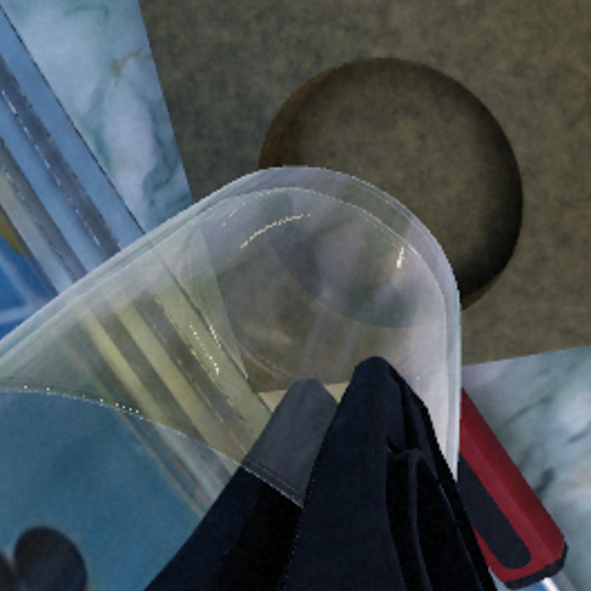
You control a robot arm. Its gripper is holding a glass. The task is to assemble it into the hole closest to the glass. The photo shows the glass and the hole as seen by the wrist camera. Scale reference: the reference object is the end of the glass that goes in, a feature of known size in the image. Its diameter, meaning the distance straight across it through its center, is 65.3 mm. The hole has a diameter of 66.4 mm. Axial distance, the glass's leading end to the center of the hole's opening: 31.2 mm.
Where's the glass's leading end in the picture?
(318, 293)

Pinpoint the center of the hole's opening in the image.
(384, 197)

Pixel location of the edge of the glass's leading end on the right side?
(459, 302)

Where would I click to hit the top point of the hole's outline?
(384, 57)

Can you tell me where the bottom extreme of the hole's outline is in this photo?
(384, 326)

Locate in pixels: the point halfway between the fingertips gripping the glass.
(359, 402)

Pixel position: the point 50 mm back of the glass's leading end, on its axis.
(236, 440)

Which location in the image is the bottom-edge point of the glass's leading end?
(328, 405)

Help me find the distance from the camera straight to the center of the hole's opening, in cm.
22.8 cm

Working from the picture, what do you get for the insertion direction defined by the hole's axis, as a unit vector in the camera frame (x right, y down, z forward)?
[0.30, -0.11, 0.95]

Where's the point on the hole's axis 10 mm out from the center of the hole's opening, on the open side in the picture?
(371, 207)

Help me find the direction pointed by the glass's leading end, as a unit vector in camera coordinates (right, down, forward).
[0.22, -0.30, 0.93]

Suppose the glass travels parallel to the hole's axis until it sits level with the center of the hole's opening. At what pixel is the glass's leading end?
(365, 251)

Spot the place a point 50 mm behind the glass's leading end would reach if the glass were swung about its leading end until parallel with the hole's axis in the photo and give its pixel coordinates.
(209, 388)

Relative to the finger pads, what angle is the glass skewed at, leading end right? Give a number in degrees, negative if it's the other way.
4

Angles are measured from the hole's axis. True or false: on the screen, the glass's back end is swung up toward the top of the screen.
False

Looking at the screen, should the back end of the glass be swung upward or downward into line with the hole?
upward

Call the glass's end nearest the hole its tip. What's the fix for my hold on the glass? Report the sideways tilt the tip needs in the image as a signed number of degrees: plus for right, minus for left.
4°

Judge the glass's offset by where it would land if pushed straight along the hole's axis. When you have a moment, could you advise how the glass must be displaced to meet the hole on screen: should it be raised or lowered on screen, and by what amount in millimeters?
Raised, 14.1 mm

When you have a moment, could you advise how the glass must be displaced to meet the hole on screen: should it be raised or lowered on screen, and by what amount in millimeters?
Raised, 14.1 mm

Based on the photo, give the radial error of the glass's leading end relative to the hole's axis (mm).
14.9 mm
